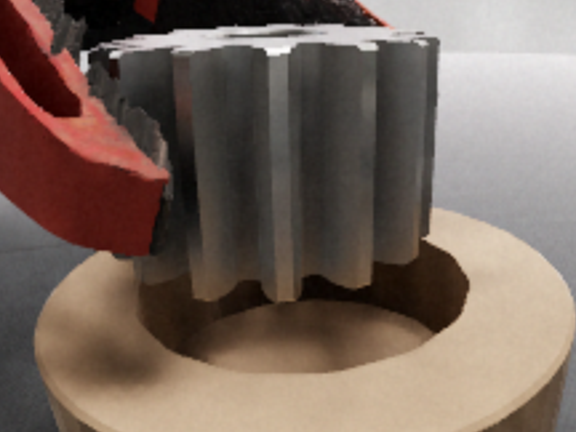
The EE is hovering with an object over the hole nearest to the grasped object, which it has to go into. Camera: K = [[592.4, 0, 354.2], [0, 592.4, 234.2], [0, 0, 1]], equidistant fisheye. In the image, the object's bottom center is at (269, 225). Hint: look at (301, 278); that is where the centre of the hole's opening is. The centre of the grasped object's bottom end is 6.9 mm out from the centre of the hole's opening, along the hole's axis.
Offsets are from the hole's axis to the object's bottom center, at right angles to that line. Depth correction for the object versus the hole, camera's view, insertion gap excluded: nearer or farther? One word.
nearer

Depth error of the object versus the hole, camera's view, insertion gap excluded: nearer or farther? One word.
farther

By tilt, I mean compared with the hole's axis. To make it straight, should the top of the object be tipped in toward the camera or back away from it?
It should be tipped 1.7 degrees back away from the camera.

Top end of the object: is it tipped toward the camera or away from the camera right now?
toward
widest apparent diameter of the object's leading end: 315 px
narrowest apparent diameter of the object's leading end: 126 px
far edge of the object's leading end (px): (269, 177)
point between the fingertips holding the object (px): (313, 175)
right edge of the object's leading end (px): (424, 219)
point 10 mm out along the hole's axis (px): (297, 208)
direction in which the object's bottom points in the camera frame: [-0.01, 0.92, 0.39]
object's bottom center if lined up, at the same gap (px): (298, 230)
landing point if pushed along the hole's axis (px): (272, 272)
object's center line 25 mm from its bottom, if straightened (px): (258, 35)
